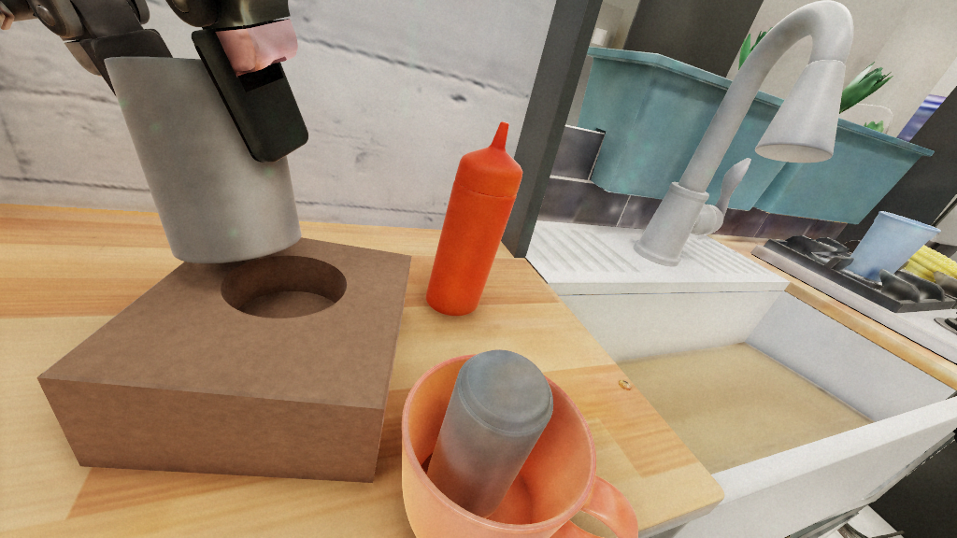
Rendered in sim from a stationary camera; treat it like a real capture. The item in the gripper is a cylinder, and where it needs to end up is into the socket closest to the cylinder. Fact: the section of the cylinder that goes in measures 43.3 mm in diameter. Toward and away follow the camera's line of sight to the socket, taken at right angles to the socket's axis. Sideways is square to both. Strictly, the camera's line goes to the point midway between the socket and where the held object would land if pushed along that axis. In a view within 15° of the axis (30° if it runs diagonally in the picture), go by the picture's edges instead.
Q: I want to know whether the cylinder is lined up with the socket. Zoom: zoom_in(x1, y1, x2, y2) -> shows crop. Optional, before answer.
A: zoom_in(20, 0, 390, 370)
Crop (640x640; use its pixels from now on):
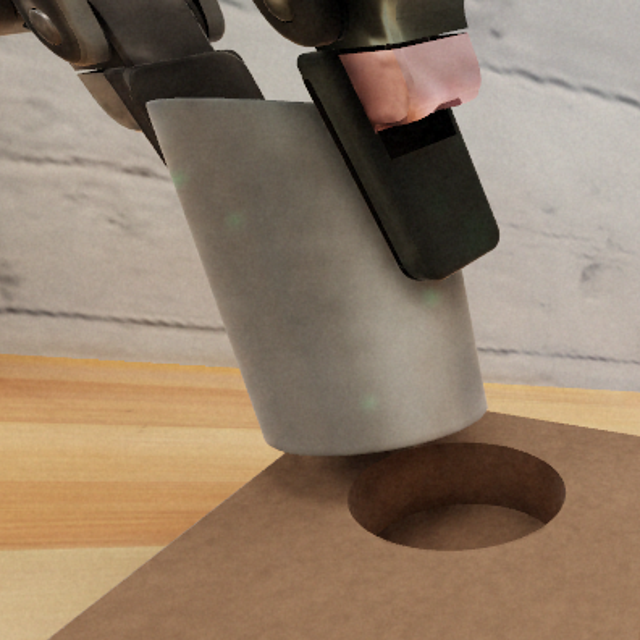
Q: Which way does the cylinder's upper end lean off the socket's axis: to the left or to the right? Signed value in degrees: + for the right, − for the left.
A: -8
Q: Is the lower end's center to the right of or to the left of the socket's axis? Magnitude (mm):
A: 15.0 mm left
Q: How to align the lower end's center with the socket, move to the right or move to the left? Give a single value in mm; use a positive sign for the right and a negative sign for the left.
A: 15.0
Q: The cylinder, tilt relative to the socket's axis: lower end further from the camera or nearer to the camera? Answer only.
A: Nearer
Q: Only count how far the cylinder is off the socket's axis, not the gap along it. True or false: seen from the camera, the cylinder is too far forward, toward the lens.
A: False
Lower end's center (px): (384, 420)
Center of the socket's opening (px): (464, 490)
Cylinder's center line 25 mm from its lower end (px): (355, 308)
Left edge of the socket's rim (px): (347, 497)
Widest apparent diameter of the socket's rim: 218 px
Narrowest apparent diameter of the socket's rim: 108 px
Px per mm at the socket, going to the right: 4.8
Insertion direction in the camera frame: [-0.22, 0.85, 0.48]
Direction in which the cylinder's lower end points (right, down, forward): [-0.01, 0.92, 0.40]
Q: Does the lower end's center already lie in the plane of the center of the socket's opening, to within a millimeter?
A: No
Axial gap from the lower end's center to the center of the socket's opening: 11.6 mm
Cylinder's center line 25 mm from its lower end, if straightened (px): (374, 314)
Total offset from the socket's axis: 20.1 mm
